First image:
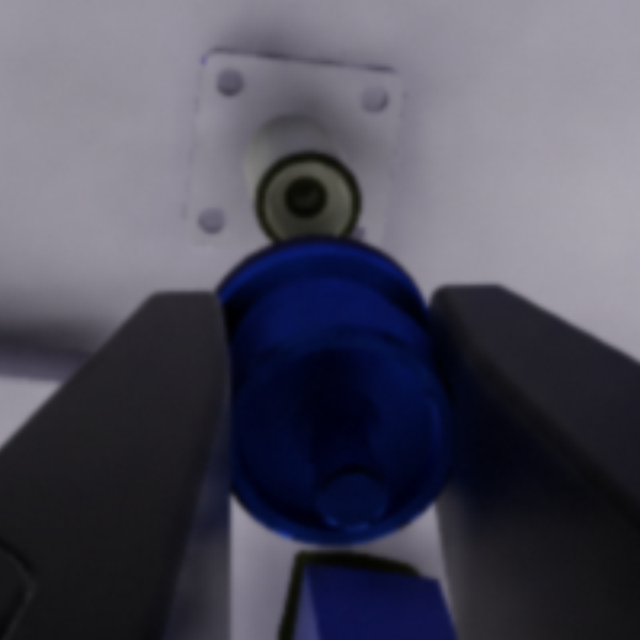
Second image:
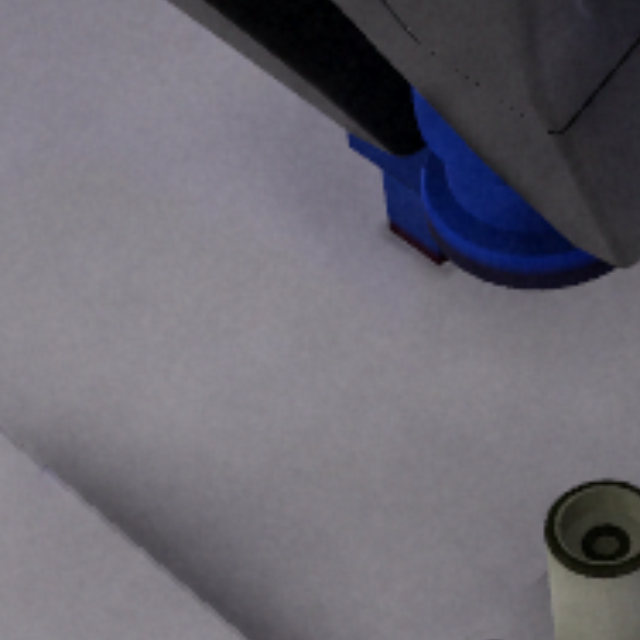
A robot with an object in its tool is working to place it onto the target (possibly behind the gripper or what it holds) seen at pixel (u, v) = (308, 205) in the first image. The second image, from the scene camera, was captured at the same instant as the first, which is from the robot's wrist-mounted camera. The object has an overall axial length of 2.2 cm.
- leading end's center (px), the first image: (314, 338)
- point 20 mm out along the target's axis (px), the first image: (333, 280)
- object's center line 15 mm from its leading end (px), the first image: (339, 440)
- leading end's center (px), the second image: (544, 207)
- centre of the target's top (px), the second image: (604, 524)
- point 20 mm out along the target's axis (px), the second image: (589, 331)
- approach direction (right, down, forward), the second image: [0.13, 0.60, 0.79]
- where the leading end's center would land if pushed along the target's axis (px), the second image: (572, 515)
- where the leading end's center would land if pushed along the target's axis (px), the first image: (279, 213)

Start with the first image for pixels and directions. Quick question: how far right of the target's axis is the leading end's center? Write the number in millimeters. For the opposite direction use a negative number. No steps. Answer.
-2.4

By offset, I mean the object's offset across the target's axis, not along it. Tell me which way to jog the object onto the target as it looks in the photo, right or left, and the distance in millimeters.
Right, 2.4 millimeters

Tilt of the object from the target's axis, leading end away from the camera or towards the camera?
towards

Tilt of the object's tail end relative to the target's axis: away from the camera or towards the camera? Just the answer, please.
away

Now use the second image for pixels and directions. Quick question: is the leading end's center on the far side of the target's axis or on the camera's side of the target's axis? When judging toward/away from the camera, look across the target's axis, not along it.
far side

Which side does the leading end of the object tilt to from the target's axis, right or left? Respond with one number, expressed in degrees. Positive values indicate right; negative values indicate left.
2
